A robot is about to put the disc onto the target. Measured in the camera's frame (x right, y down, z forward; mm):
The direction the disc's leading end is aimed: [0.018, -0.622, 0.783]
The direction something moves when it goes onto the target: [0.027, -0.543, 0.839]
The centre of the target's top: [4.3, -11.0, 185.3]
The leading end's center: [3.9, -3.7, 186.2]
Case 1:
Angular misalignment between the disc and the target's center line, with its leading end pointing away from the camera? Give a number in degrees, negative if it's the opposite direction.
-6
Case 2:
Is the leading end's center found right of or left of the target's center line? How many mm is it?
0.2 mm left
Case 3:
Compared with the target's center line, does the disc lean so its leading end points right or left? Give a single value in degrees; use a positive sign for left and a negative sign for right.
1
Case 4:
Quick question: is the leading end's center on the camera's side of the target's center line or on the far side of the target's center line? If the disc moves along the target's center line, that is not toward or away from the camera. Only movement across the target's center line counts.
Far side
